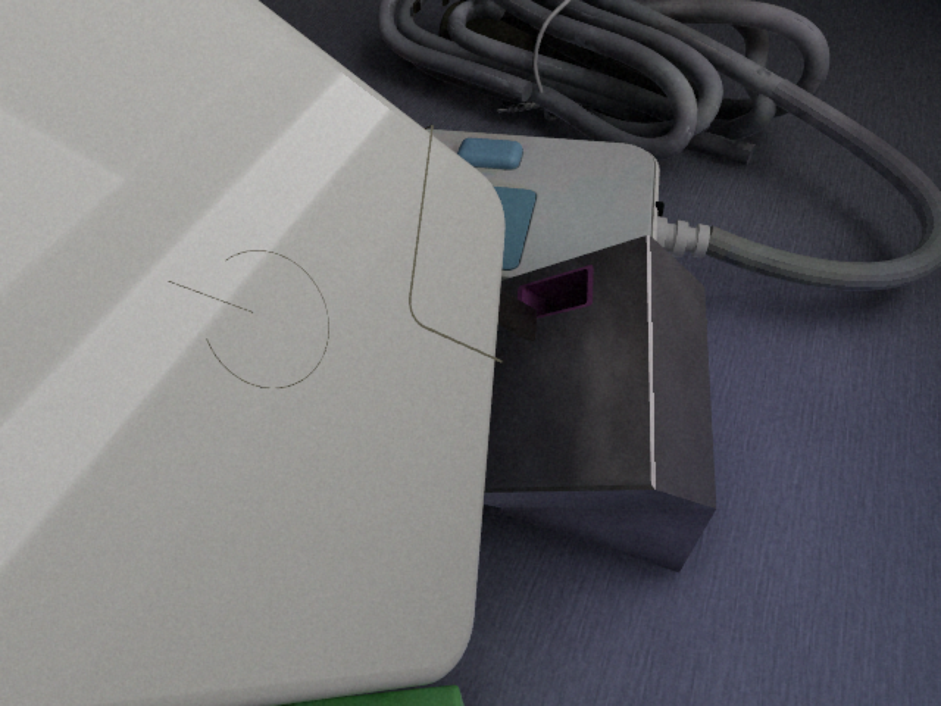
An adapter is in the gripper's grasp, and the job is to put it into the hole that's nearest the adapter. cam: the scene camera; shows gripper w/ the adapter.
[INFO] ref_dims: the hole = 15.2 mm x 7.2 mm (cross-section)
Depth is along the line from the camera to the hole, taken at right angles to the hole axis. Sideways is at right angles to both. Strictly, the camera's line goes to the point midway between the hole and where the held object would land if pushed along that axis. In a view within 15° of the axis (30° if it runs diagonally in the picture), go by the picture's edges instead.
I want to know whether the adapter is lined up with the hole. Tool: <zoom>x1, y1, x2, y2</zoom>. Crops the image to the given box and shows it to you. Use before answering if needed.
<zoom>170, 70, 600, 500</zoom>
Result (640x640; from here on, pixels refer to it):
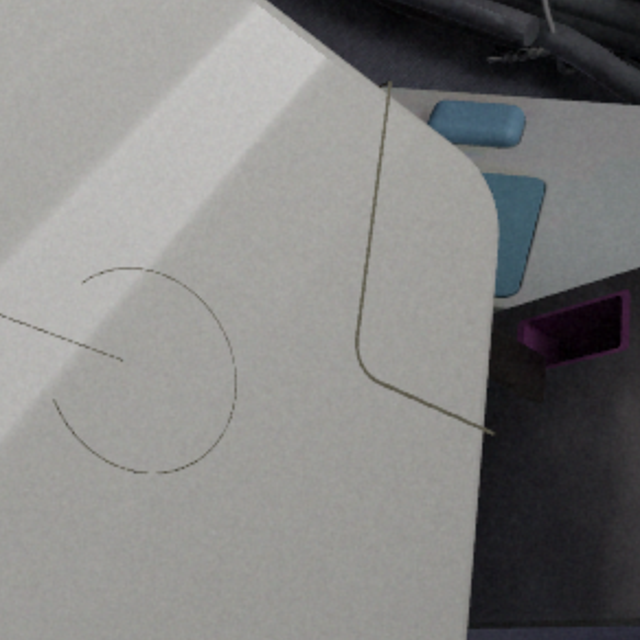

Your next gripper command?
Shift the adapter 10.4 mm toward the top of the picture and 1.0 mm to the near side. Then guide it straight in.

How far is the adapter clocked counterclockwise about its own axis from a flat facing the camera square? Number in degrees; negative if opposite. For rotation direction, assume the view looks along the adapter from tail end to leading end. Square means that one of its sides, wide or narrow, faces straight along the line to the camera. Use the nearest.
30

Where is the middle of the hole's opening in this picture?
[570, 334]

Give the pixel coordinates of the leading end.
[501, 389]

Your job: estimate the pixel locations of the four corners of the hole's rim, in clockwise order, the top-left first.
[524, 323], [622, 294], [621, 347], [521, 372]

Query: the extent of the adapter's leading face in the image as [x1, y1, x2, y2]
[457, 356, 548, 420]

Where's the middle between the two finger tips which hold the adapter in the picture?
[138, 390]

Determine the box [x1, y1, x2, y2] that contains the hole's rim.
[521, 294, 622, 372]

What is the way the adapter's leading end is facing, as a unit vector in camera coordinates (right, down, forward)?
[0.66, 0.29, 0.70]

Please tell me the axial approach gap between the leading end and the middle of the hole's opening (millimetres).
4.8

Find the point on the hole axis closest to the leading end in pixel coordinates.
[548, 320]

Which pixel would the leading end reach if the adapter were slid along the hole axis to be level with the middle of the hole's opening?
[524, 401]

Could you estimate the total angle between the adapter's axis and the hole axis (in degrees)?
1
